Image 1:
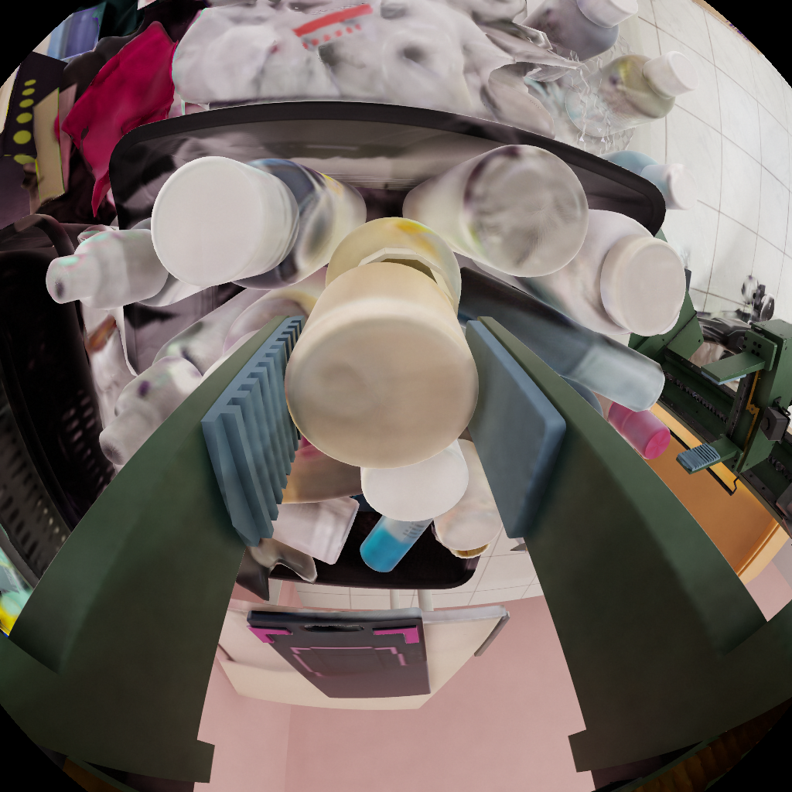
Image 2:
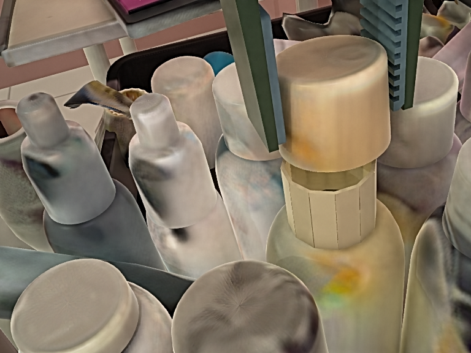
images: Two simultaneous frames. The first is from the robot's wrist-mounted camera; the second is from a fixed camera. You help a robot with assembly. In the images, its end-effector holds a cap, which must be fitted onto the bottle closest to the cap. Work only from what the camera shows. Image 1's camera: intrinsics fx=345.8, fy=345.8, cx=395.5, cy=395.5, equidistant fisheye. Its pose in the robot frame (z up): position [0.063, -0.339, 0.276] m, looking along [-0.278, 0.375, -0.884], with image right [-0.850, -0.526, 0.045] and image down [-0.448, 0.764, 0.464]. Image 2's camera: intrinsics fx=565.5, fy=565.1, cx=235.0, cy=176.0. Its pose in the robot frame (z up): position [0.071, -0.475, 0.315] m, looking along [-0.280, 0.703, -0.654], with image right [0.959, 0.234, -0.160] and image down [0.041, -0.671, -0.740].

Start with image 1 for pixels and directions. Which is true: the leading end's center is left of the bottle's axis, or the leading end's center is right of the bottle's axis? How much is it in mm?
5 mm left
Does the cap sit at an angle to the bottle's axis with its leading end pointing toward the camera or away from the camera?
Toward
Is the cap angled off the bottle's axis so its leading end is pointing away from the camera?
No
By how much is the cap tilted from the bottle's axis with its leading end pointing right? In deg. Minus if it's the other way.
1.3
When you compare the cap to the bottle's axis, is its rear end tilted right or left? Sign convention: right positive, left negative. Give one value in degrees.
-1.3
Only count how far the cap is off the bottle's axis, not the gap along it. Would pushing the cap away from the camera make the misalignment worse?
Yes
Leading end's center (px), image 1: [383, 333]
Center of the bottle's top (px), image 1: [399, 312]
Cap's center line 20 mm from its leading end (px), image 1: [383, 370]
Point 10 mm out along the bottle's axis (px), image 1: [401, 322]
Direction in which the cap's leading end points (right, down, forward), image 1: [-0.04, -0.57, 0.82]
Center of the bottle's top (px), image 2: [328, 161]
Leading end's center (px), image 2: [333, 141]
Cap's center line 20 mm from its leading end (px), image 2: [328, 91]
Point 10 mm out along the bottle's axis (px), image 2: [326, 139]
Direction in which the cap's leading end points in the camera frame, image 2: [0.19, 0.81, 0.56]
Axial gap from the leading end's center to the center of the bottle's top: 4 mm
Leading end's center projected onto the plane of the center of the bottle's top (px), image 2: [334, 150]
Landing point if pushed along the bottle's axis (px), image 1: [383, 328]
